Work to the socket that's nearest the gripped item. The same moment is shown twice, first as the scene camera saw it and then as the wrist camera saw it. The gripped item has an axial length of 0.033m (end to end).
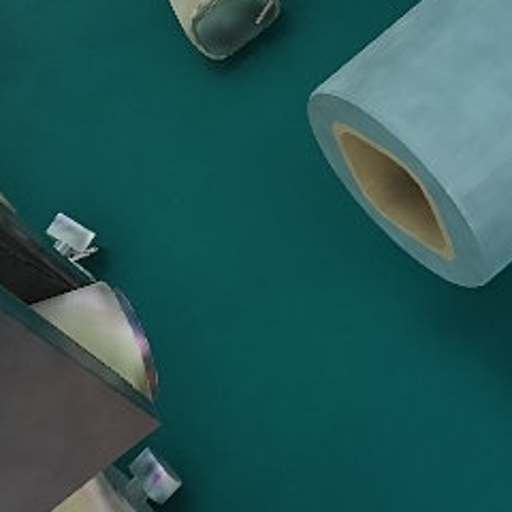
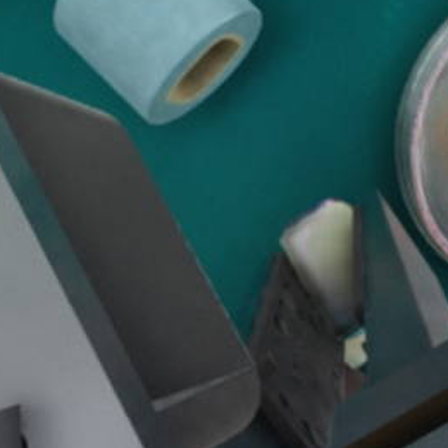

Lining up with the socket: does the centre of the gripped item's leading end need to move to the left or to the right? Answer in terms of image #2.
right
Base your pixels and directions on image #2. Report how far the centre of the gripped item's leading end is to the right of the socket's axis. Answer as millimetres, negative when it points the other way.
-6
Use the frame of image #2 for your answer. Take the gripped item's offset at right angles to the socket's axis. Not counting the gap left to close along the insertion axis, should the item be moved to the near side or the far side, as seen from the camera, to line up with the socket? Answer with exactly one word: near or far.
far
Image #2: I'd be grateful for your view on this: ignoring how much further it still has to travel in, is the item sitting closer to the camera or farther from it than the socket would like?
closer
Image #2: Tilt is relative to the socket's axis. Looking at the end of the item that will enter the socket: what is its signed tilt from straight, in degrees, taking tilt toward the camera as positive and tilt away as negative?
-14.4°
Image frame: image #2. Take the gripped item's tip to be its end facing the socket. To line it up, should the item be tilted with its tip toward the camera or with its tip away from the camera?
Tilt it 14.4° with its tip toward the camera.
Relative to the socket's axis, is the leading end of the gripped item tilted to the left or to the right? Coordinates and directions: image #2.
right
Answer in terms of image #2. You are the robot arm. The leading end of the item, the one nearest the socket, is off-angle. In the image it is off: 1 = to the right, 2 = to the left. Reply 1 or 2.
1
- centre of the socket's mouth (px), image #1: [392, 191]
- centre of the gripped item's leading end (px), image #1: [140, 341]
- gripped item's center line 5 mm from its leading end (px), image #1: [103, 355]
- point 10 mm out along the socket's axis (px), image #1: [334, 241]
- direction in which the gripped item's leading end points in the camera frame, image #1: [0.94, -0.34, 0.09]
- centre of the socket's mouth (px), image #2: [206, 69]
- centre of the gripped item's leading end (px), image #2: [312, 215]
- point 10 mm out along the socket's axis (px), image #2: [240, 103]
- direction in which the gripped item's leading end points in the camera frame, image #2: [-0.50, -0.84, 0.22]
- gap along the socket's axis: 37 mm
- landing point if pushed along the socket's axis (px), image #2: [184, 87]
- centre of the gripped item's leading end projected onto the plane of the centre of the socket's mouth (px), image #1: [358, 157]
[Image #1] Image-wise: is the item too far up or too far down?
Too far up
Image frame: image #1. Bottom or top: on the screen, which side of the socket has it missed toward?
top
